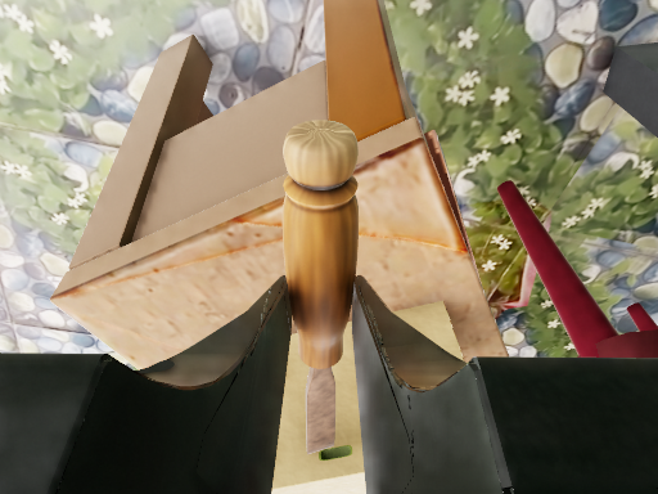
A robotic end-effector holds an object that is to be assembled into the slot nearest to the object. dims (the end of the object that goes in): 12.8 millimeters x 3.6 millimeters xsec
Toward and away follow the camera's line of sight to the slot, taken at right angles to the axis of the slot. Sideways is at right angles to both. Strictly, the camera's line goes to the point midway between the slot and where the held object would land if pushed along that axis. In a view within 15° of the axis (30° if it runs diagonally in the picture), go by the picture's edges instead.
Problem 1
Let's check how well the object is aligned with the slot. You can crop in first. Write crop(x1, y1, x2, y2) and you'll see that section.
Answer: crop(260, 364, 390, 494)
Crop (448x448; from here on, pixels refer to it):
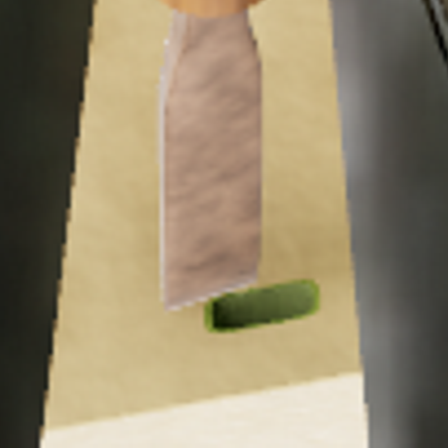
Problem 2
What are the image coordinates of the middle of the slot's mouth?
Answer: (262, 306)
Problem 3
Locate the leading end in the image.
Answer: (211, 295)
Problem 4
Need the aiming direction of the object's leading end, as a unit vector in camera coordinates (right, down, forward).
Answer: [-0.02, 0.77, 0.64]
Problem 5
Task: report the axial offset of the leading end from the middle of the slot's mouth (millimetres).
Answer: 4.2 mm
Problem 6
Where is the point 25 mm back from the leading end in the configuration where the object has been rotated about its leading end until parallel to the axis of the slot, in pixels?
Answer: (156, 200)
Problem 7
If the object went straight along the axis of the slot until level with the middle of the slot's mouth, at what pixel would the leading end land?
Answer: (219, 310)
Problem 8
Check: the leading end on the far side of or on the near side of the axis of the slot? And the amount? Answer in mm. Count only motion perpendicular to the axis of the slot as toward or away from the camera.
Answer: far side, 2.9 mm
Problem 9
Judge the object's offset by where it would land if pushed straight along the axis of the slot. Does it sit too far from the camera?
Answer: Yes.
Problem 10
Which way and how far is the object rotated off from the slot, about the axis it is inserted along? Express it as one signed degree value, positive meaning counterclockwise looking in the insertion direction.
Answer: +16°
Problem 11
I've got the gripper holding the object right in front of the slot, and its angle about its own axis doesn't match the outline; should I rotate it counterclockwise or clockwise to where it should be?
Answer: Rotate it 16° clockwise.
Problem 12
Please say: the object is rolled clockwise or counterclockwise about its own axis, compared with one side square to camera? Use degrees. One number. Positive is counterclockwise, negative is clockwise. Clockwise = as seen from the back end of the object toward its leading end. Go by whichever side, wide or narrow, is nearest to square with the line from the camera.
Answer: 19
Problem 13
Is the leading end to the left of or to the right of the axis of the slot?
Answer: left
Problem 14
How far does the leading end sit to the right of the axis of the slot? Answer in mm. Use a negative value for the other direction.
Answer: -5.1
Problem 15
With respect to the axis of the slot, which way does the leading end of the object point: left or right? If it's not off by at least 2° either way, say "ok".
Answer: left
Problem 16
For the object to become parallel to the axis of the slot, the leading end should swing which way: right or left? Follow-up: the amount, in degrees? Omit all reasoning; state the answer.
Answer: right, 14°
